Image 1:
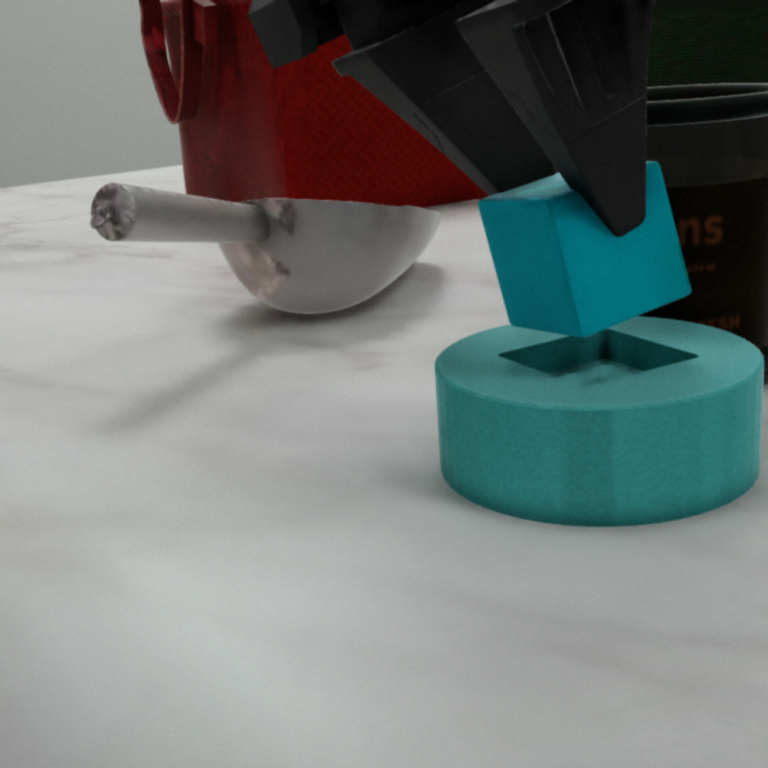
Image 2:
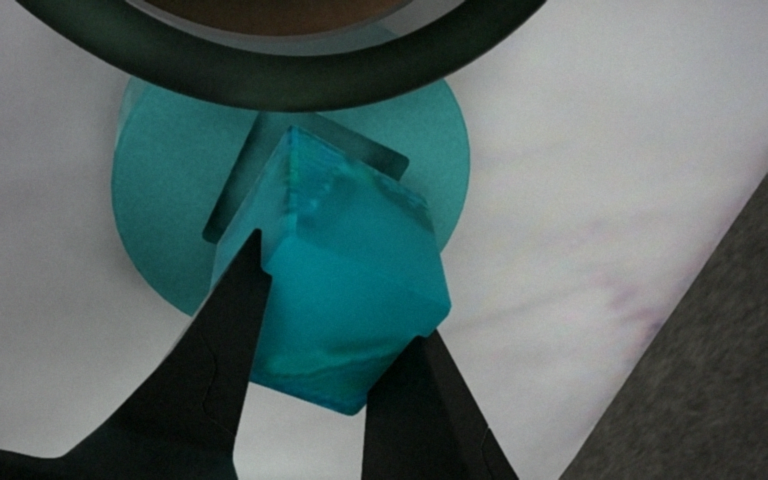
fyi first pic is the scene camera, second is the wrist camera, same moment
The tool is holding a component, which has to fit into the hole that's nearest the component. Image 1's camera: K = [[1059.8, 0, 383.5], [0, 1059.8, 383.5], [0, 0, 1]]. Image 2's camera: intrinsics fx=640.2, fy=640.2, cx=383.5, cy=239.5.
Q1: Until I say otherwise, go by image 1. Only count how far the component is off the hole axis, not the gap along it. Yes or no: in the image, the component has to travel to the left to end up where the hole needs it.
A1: Yes
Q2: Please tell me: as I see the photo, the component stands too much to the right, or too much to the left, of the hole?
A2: Too much to the right
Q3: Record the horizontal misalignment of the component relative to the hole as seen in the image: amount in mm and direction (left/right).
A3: 1.0 mm right
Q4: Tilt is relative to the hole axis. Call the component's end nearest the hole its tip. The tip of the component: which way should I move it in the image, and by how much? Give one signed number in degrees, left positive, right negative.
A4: 11°
